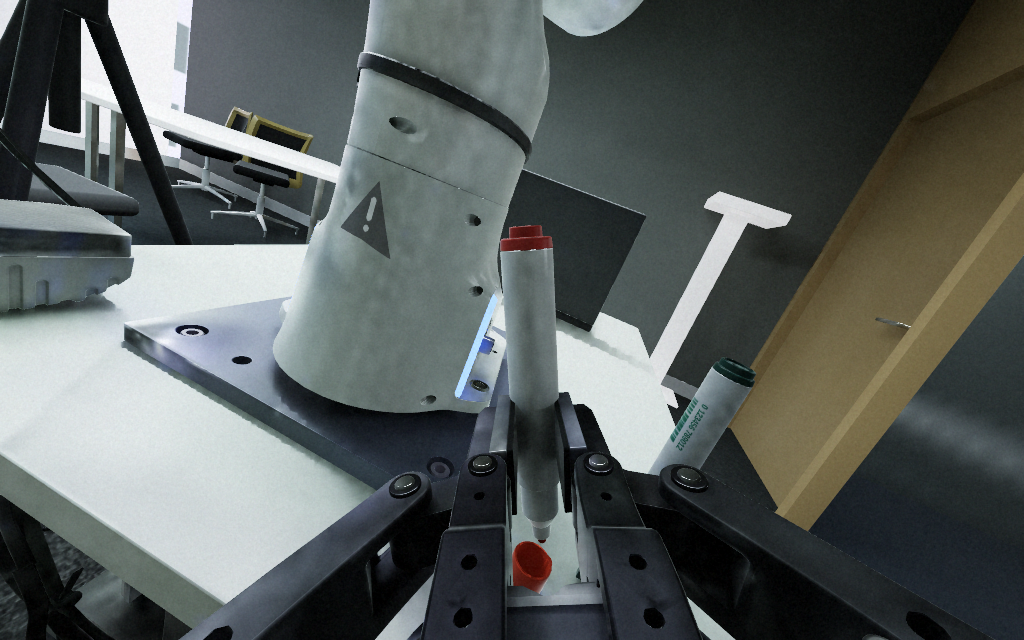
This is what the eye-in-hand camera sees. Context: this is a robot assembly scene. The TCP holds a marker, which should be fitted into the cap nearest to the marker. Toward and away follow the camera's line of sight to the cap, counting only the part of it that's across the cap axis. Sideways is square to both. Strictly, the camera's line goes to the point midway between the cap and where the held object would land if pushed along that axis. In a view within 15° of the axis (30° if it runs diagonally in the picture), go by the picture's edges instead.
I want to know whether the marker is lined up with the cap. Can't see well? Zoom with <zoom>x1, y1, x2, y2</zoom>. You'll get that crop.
<zoom>490, 480, 630, 620</zoom>
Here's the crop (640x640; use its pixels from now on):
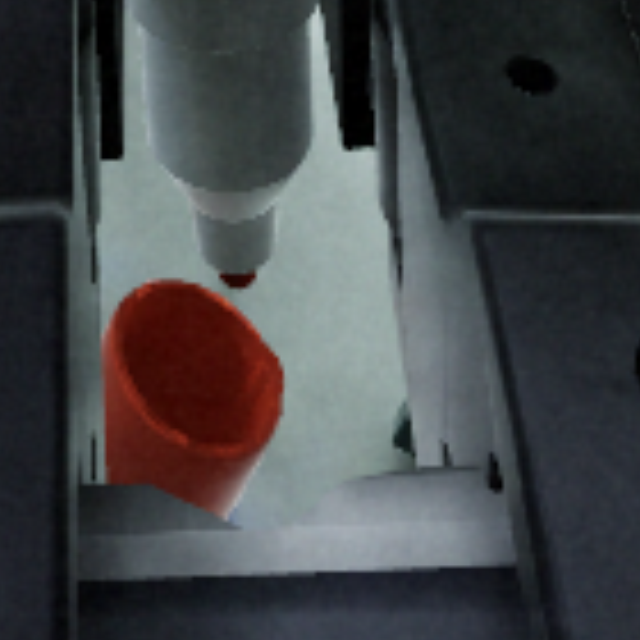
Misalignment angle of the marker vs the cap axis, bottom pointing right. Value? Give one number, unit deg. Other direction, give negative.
+23
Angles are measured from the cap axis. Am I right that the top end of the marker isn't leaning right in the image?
Yes
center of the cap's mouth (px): (197, 364)
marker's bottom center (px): (238, 281)
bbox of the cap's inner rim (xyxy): [121, 288, 273, 446]
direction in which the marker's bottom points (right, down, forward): [0.06, 0.97, 0.22]
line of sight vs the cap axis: 44 degrees
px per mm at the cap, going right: 12.0
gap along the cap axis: 10.2 mm
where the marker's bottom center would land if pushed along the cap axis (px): (196, 363)
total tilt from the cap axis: 24 degrees
